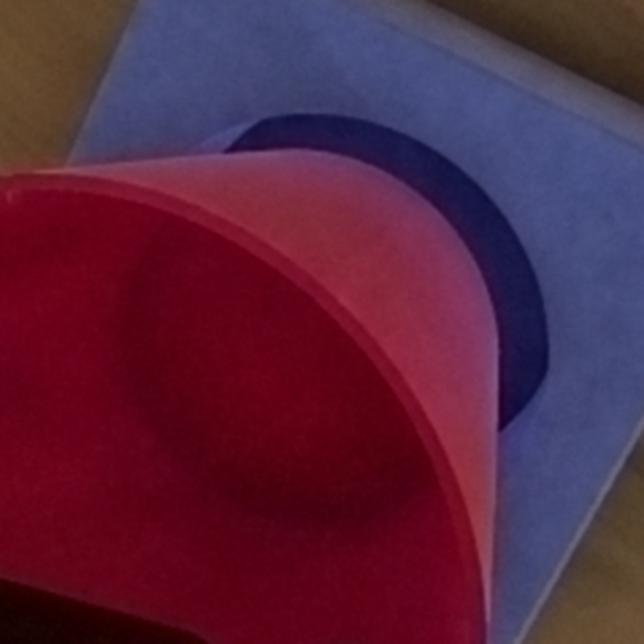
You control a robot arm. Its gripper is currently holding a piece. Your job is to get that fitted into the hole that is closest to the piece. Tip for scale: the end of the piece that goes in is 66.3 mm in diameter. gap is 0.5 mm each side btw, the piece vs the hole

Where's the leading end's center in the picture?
(303, 339)
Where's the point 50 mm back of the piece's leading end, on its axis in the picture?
(189, 454)
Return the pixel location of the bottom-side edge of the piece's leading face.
(302, 524)
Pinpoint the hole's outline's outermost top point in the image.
(318, 113)
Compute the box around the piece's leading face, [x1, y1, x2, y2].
[124, 148, 499, 526]
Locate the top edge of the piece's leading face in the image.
(303, 148)
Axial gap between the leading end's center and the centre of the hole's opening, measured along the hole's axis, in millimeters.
4 mm
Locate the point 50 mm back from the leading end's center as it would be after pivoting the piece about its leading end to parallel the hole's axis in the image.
(205, 445)
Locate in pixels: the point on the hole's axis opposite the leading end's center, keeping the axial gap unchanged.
(309, 345)
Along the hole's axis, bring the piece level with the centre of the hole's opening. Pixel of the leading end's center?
(309, 333)
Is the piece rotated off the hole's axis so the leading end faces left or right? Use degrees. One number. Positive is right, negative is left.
2
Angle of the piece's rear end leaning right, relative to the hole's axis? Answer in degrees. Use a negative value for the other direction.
-2
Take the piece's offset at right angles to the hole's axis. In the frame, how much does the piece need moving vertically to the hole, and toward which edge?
1 mm, toward the bottom edge
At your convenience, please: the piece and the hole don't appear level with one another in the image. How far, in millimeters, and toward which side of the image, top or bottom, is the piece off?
Toward the top, 1 mm
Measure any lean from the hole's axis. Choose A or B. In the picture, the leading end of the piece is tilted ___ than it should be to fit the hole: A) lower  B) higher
B
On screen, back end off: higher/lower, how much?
Lower, 2°
